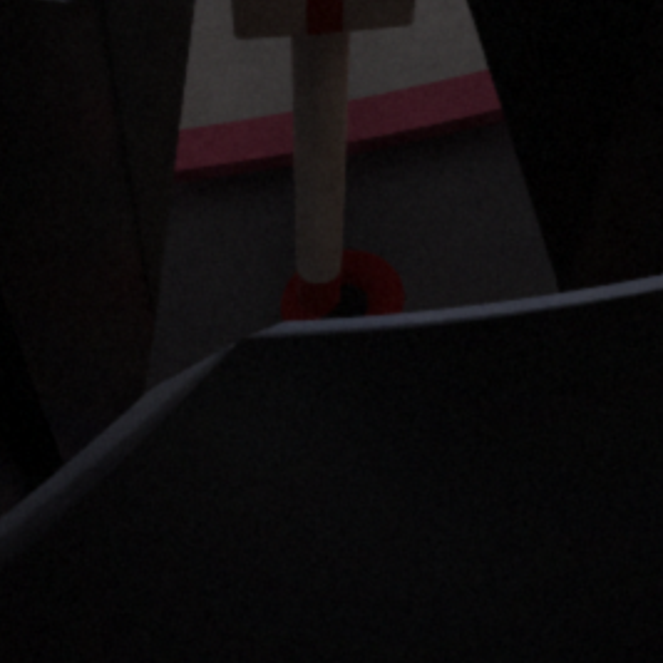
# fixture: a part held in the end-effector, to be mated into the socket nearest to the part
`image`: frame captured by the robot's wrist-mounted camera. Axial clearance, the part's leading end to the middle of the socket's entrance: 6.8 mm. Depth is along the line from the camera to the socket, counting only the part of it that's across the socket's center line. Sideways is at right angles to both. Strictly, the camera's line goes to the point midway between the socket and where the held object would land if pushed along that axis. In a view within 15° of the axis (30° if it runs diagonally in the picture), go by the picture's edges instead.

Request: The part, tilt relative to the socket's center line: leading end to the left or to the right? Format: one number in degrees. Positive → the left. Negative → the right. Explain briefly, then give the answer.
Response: Leading end at (318, 306)
50 mm back along its center line: (319, 164)
If it were straight, that would be at (238, 173)
The difference has a component of 75.0 px to the right
At about 7.23 px/mm, that's 75.0 / 7.23 = 10.4 mm
Its back end leans asin(10.4 / 50) = 12° that way, so its leading end points to the left
Final answer: +12
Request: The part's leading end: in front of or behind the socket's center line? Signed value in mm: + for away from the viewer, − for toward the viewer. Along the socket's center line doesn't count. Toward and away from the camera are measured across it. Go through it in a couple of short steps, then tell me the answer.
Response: Leading end at (318, 306), socket at (341, 301)
Gap along the axis ≈ 6.8 mm
Pushed straight in, it lands at (327, 319)
Its miss has a component of 9.5 px toward the viewer
Scale that way ≈ 4.79 px/mm
Offset = 9.5 / 4.79 = 2.0 mm
Final answer: -2.0
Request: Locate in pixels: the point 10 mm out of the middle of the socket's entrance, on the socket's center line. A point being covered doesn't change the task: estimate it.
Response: (329, 280)
